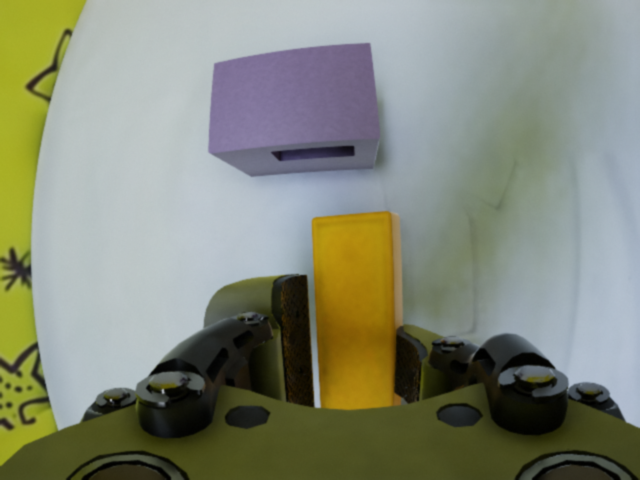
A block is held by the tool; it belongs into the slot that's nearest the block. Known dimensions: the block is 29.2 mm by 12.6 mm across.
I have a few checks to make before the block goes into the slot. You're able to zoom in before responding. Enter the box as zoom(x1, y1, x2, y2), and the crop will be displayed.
zoom(180, 70, 570, 460)
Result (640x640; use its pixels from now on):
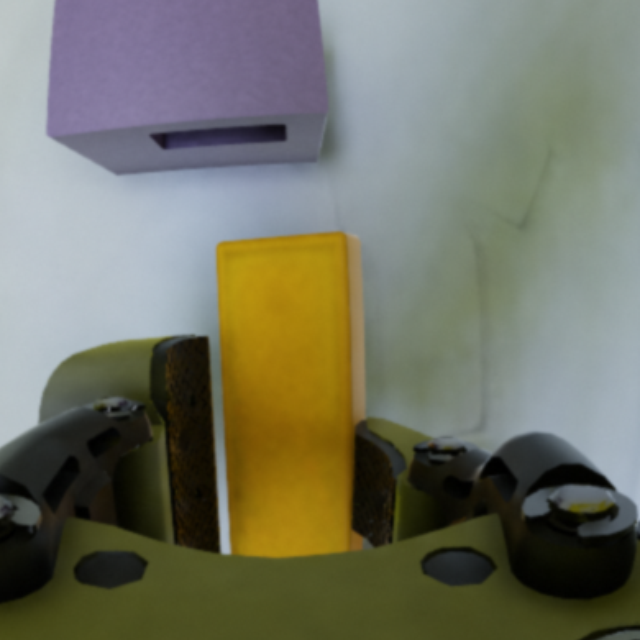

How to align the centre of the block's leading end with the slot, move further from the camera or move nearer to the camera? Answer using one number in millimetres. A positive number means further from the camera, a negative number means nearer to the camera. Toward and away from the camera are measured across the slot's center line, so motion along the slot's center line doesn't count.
10.0

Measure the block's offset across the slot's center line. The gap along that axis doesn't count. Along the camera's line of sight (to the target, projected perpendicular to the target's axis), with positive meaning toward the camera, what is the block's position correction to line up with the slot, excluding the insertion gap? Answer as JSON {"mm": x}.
{"mm": -10.0}

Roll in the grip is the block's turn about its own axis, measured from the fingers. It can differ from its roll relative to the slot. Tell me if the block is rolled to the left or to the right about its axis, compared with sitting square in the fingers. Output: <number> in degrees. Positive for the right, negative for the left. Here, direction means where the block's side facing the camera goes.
-23

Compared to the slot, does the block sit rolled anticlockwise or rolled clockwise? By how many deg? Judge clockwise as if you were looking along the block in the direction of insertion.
Anticlockwise, 22°

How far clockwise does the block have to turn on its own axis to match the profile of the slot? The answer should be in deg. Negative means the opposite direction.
22
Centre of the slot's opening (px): (220, 137)
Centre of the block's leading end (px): (287, 237)
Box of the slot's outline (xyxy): [147, 123, 286, 149]
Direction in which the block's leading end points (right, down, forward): [-0.04, -1.00, 0.01]
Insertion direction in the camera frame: [-0.04, -1.00, 0.00]
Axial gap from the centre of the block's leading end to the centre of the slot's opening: 25.7 mm
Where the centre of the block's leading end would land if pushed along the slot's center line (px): (281, 122)
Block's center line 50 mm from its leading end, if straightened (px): (293, 464)
